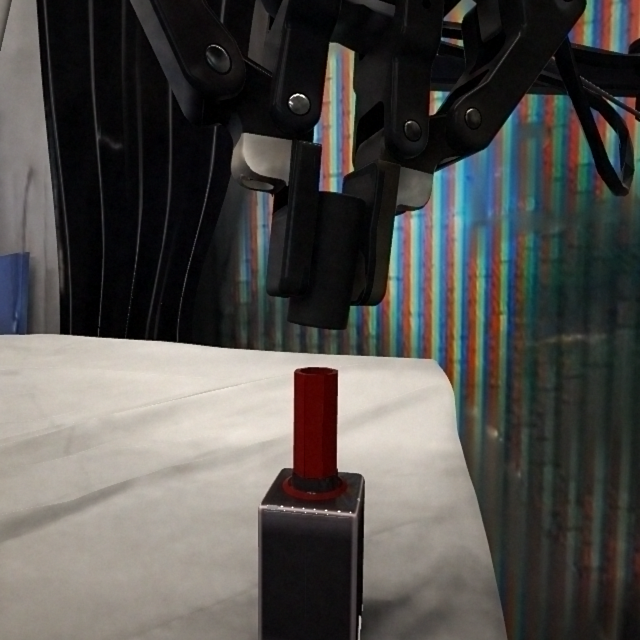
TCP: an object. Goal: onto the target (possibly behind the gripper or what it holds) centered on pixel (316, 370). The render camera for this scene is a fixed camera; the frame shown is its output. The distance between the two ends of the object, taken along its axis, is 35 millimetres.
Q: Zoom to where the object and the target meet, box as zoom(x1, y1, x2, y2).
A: zoom(170, 120, 480, 430)
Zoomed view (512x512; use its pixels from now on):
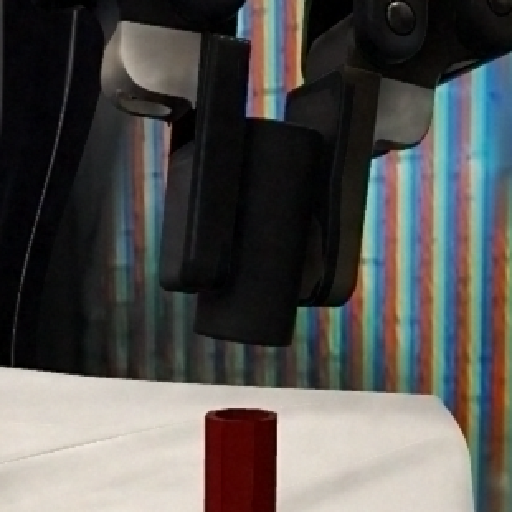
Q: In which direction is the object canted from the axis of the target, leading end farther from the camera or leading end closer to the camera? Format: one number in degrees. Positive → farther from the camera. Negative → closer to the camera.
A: 0
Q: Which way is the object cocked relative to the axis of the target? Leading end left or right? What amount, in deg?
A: left, 9 degrees
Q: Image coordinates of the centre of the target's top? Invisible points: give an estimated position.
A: (242, 414)
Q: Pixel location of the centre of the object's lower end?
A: (242, 338)
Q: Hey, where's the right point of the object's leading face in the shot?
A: (291, 345)
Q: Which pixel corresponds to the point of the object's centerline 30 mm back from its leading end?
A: (268, 158)
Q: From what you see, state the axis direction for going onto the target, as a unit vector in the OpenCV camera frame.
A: [0.00, 1.00, 0.08]
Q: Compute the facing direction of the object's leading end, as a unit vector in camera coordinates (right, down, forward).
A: [-0.15, 0.99, 0.09]
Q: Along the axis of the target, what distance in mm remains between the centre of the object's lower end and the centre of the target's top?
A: 12.7 mm
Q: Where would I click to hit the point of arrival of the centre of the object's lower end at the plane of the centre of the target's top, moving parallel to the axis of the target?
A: (242, 413)
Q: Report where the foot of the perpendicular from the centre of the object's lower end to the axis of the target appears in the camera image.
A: (241, 338)
